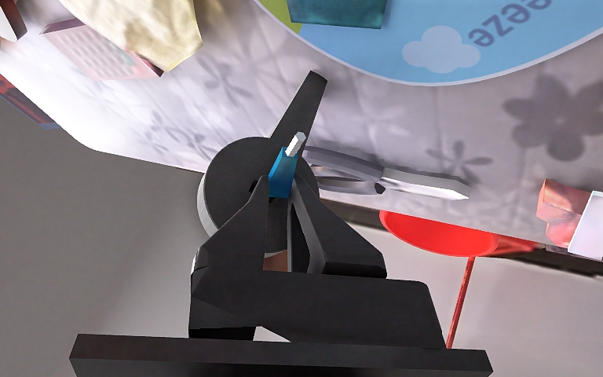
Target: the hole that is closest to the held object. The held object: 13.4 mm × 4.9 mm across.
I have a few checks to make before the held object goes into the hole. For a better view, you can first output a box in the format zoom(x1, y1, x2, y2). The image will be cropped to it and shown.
zoom(220, 140, 350, 270)
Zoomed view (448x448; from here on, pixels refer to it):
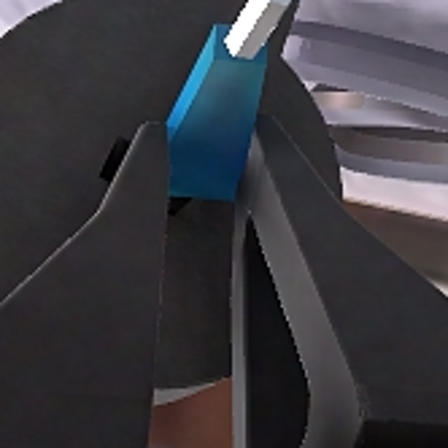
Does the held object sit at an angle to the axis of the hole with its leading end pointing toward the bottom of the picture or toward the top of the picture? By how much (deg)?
Down, 8°
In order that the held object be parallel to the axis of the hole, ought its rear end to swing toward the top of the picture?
No
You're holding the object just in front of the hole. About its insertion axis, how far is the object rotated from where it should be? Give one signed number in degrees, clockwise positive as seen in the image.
-17°
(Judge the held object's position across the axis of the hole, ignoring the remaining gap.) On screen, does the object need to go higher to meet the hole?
Yes
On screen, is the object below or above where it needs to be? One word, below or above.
below
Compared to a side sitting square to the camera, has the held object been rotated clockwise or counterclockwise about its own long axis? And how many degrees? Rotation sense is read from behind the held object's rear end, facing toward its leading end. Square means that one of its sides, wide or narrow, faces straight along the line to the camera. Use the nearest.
Counterclockwise, 14°
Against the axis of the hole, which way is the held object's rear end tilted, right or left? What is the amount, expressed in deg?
Left, 9°
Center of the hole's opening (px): (155, 180)
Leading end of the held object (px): (192, 183)
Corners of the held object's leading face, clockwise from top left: (147, 162), (239, 175), (237, 205), (144, 192)
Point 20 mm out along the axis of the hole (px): (198, 140)
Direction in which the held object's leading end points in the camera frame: [-0.21, 0.43, 0.88]
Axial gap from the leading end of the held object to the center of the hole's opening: 9.9 mm
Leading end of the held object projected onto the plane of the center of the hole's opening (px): (171, 202)
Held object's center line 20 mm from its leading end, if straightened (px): (241, 142)
